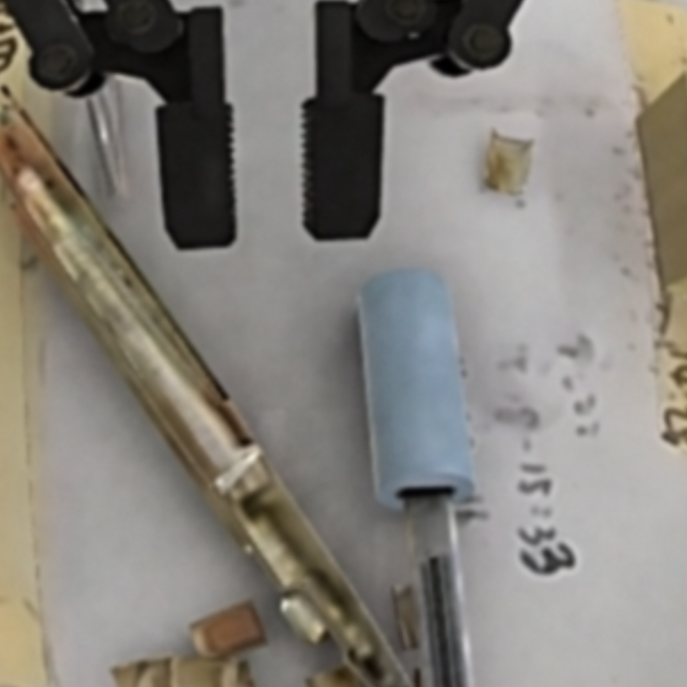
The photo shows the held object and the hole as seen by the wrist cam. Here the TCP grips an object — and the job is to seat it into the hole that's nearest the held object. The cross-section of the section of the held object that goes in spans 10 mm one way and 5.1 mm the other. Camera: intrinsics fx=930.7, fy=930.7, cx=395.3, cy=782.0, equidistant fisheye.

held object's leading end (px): (427, 500)
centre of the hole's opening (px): (426, 492)
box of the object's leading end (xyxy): [403, 494, 452, 507]
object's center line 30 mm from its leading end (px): (443, 641)
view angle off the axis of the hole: 67°
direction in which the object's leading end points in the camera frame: [-0.09, -0.99, 0.08]
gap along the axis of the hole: 1 mm
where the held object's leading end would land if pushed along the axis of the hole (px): (427, 496)
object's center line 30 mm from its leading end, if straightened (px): (442, 640)
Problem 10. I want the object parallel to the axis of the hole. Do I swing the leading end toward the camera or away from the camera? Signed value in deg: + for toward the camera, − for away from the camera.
-1
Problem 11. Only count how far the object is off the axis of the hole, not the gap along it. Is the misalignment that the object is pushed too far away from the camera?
Yes
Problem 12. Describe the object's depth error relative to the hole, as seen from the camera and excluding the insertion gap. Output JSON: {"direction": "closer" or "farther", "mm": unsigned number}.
{"direction": "farther", "mm": 2}
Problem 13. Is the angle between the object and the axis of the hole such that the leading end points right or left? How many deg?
0°
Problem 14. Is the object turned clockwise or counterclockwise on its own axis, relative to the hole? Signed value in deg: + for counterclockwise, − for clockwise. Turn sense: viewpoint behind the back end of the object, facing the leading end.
11
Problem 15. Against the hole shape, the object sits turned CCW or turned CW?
CCW
